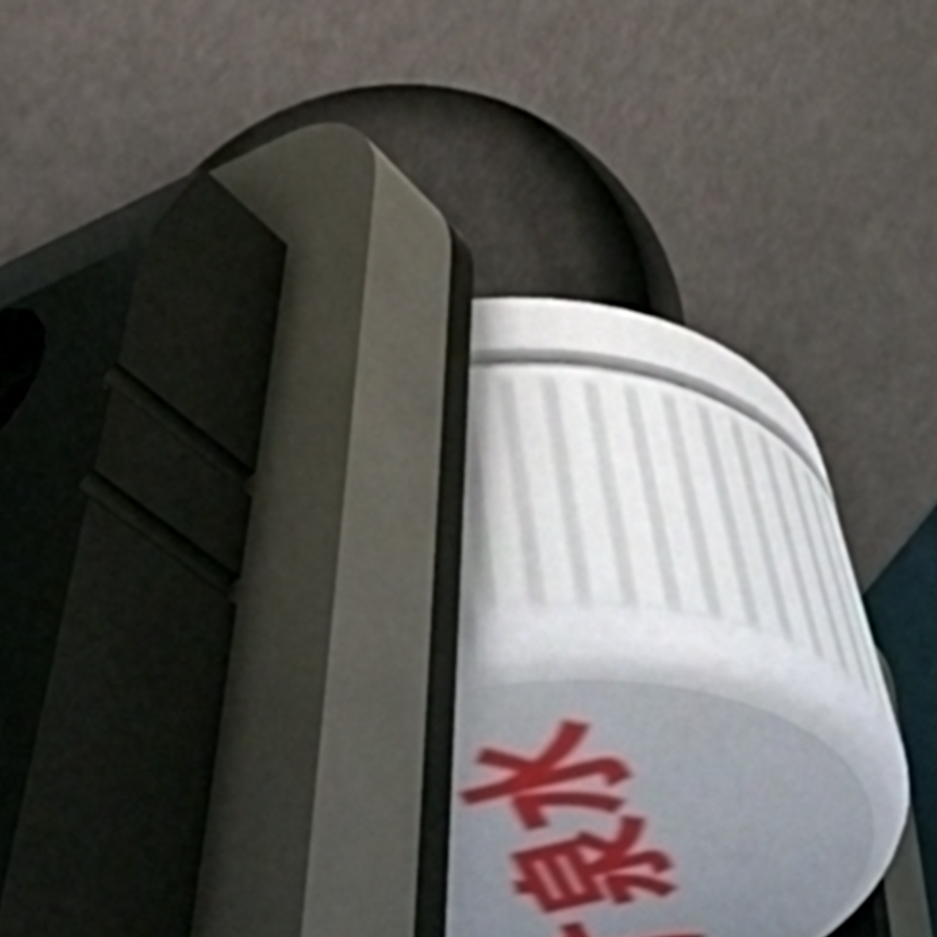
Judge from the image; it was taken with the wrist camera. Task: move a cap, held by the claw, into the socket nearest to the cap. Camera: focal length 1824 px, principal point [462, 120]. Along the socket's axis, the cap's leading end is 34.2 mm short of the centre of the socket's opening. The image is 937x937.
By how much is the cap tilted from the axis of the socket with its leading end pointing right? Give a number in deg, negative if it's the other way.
+1.4
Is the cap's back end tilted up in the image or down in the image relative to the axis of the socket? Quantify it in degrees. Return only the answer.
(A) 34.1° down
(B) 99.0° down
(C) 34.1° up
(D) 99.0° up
A
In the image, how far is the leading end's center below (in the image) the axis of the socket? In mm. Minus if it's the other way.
-0.3
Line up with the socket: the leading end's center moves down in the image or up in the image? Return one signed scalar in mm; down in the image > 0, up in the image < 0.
+0.3
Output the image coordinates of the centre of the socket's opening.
[402, 376]
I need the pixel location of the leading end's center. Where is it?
[477, 540]
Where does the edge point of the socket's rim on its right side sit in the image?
[688, 367]
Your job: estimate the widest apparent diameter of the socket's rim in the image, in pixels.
590 px
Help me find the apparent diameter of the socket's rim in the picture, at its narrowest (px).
568 px
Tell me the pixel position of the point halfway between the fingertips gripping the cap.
[471, 576]
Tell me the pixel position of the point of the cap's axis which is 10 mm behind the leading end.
[499, 730]
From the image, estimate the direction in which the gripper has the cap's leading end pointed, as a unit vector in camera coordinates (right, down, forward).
[-0.09, -0.64, 0.76]
